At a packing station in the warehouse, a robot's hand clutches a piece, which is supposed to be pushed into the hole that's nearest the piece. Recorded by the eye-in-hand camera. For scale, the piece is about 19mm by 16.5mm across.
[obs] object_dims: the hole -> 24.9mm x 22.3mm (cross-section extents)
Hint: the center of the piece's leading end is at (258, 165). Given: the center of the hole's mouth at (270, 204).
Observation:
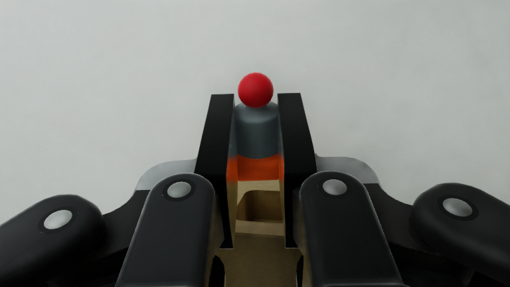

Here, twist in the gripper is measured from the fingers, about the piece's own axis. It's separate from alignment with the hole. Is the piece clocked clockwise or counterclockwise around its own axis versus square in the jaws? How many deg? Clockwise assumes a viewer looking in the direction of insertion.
counterclockwise, 1°

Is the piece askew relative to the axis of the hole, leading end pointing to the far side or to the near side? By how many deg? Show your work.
If it were straight, the piece would be seen about 72° from end-on
It's seen about 53° from end-on
Its tail end leans 72 - 53 = 19° to the near side, so its leading end points to the far side
Final answer: far side, 19°

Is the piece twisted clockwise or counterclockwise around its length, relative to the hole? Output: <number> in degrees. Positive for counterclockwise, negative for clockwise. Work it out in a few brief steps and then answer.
Across its leading end, its midline runs from (234, 166) to (282, 164)
Matched to the hole, that would run from (235, 163) to (282, 167)
So it's rolled about 12° counterclockwise
Final answer: +12

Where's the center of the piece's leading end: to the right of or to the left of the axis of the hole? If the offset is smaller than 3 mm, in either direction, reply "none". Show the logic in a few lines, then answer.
Leading end at (258, 165), hole at (270, 204)
Gap along the axis ≈ 15.1 mm
Pushed straight in, it lands at (259, 209)
Its miss has a component of 11.1 px left
Scale that way ≈ 3.0 px/mm
Offset = 11.1 / 3.0 = 3.7 mm
Final answer: left

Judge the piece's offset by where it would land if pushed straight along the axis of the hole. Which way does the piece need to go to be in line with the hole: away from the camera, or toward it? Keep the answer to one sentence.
It needs to go away from the camera.

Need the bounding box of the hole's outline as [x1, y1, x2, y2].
[228, 189, 306, 224]

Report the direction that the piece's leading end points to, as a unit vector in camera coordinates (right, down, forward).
[0.04, 0.83, 0.55]

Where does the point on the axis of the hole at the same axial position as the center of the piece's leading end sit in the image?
(269, 162)
